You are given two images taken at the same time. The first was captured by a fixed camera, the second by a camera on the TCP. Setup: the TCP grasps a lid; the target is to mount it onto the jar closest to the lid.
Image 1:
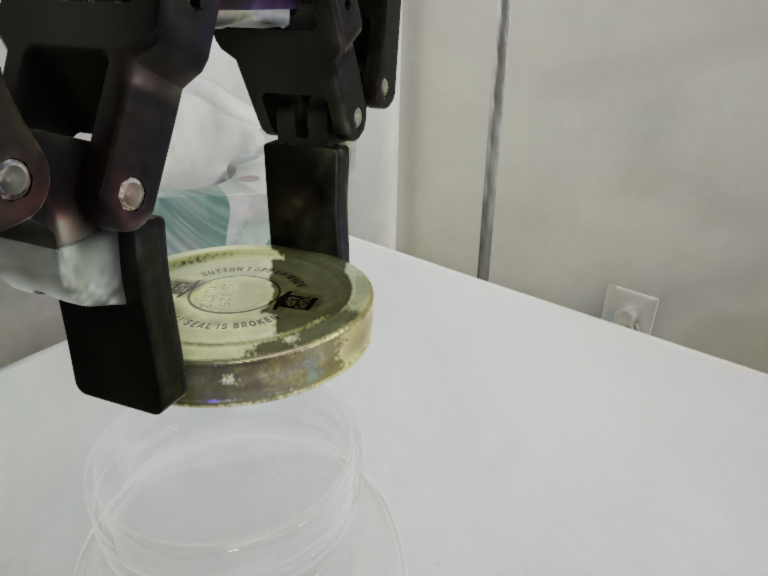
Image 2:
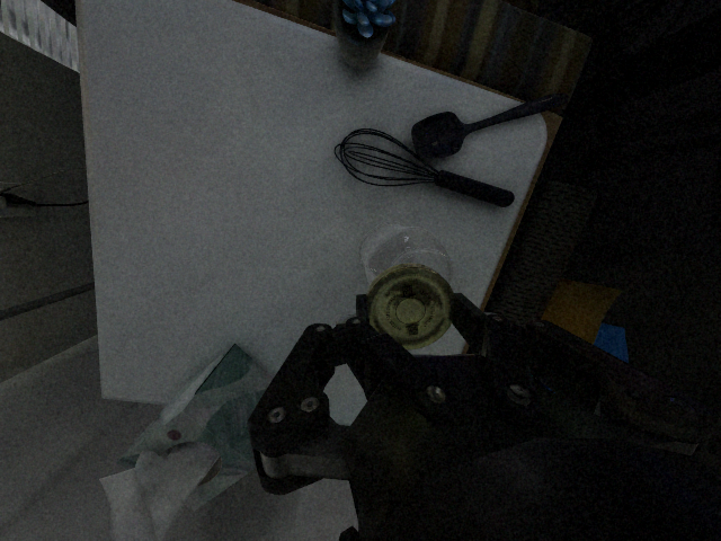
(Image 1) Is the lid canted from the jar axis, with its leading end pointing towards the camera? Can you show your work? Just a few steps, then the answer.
Leading end at [239, 330]
10 mm back along its center line: [236, 293]
If it were straight, that would be at [235, 294]
The difference has a component of 1.3 px away from the camera
At about 1.97 px/mm, that's 1.3 / 1.97 = 0.7 mm
Its rear end leans asin(0.7 / 10) = 4° that way, so its leading end points towards the camera
Answer: yes
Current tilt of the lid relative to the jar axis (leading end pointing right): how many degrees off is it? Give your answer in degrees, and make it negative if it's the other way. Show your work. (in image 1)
Leading end at [239, 330]
10 mm back along its center line: [236, 293]
If it were straight, that would be at [235, 294]
The difference has a component of 0.9 px right
At about 4.33 px/mm, that's 0.9 / 4.33 = 0.2 mm
Its rear end leans asin(0.2 / 10) = 1° that way, so its leading end points left
Answer: -1
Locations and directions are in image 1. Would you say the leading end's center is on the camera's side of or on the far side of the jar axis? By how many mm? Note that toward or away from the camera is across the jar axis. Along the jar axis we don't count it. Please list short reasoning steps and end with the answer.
Image 1: leading end at [239, 330], jar at [227, 439]
Image 2: leading end at [407, 304], jar at [425, 286]
Let g be the gap along the axis, d the offset away from image 1's camera, and s the offset to the right in image 1
s ≈ 5.8 mm
In image 1 it looks 25.1 mm out along the axis: 0.76 g + 0.65 d - 0.02 s = 25.1
In image 2 it looks 19.6 mm across the axis (down is positive): 0.99 d - 0.12 s = 19.6
Solving: g = 15.6 mm, d = 20.5 mm
Answer: far side, 20.5 mm
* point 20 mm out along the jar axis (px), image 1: [217, 366]
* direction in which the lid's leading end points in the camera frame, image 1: [-0.02, 0.91, 0.41]
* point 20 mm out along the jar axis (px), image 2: [435, 295]
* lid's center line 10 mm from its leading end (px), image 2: [410, 310]
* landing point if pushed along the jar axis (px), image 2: [401, 296]
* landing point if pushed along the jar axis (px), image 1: [245, 382]
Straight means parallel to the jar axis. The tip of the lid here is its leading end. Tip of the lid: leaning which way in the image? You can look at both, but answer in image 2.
Right
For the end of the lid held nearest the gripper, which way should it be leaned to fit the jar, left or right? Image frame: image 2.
right
